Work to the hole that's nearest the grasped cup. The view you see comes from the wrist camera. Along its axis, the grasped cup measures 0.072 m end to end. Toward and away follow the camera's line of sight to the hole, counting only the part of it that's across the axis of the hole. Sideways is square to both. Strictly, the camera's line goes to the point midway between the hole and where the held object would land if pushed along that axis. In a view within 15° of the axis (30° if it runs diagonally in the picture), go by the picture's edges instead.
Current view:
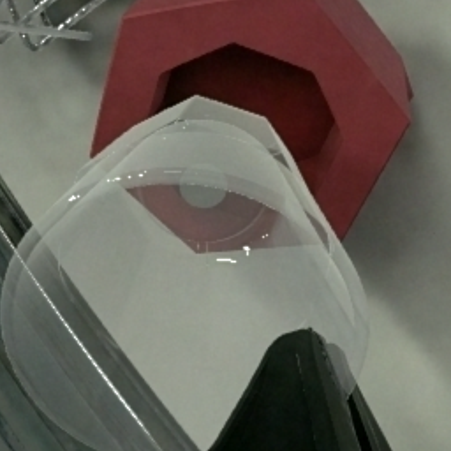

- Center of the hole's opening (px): [240, 138]
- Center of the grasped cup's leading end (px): [204, 181]
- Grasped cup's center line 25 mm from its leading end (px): [197, 224]
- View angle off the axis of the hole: 32°
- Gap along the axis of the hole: 11 mm
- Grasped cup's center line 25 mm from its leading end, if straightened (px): [184, 241]
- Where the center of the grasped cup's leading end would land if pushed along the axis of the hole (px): [211, 160]

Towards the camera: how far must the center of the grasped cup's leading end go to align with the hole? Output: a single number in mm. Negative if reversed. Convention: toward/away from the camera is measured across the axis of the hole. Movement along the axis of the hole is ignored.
+10

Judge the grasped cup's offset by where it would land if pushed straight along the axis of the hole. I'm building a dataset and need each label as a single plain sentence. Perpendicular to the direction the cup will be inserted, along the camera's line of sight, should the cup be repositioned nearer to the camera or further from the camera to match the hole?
It should be repositioned nearer to the camera.

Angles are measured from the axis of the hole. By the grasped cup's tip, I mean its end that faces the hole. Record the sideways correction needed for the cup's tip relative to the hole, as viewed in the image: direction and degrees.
Right, 4°

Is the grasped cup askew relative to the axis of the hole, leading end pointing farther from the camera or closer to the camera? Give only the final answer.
Farther

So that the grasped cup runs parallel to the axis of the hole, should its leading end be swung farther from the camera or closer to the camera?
Closer
